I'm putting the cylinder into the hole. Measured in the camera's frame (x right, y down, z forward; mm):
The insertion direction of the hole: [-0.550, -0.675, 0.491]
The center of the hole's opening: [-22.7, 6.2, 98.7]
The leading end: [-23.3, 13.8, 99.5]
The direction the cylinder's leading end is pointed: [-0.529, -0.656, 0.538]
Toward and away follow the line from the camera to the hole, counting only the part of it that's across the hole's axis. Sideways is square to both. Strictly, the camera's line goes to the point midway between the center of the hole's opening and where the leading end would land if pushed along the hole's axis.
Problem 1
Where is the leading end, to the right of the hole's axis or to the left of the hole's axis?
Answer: Left

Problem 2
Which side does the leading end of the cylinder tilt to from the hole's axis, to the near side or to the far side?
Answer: Far side

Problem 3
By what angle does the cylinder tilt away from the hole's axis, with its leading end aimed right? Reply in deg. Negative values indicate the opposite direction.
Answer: 1

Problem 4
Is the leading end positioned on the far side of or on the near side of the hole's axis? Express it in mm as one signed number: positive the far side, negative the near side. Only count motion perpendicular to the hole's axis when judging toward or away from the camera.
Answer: 4.8
